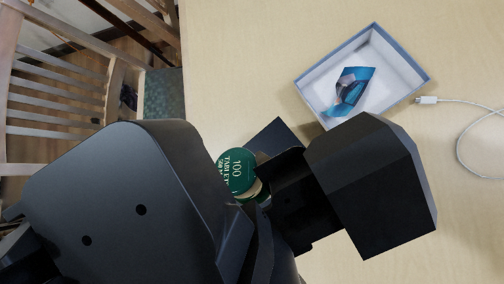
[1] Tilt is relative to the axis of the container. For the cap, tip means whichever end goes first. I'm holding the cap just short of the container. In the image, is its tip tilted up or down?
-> Down
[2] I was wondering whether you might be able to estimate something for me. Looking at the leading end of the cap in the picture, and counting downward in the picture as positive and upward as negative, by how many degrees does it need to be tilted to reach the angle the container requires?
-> -15°
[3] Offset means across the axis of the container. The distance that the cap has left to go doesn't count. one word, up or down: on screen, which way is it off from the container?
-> up
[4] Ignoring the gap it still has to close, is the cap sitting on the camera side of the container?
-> Yes
